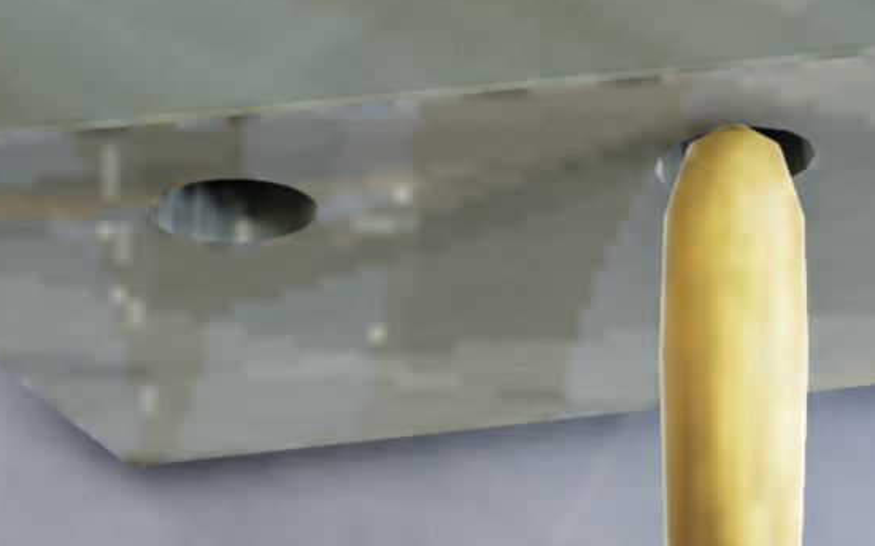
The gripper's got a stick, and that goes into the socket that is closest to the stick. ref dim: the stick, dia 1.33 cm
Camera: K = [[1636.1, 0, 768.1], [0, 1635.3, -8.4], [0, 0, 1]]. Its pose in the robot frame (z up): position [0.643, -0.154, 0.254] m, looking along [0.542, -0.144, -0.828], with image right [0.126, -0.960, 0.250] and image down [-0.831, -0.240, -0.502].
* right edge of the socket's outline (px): (815, 152)
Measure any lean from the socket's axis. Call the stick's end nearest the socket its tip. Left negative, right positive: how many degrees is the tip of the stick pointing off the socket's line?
6°
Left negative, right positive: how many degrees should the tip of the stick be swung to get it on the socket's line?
-6°
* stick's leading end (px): (734, 130)
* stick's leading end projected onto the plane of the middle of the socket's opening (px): (733, 120)
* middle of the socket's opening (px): (735, 162)
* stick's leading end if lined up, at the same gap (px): (736, 172)
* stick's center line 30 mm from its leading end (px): (733, 442)
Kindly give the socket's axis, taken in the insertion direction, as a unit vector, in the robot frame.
[0.97, 0.25, 0.00]
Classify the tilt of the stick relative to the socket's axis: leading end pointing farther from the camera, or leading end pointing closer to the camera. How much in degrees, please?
farther, 1 degree
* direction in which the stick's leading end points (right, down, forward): [-0.01, -0.86, 0.50]
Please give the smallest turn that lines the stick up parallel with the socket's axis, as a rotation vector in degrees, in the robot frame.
[0, 1, 6]
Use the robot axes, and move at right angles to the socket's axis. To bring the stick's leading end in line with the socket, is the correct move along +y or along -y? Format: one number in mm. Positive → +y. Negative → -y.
-2.5
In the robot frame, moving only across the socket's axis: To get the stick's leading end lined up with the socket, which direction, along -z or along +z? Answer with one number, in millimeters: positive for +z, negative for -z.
-9.8
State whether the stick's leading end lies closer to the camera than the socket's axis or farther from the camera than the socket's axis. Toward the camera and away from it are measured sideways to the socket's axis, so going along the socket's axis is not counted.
closer
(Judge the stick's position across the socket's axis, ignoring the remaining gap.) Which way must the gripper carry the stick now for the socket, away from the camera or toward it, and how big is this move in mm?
Away from the camera, 10.2 mm.
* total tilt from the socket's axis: 6 degrees
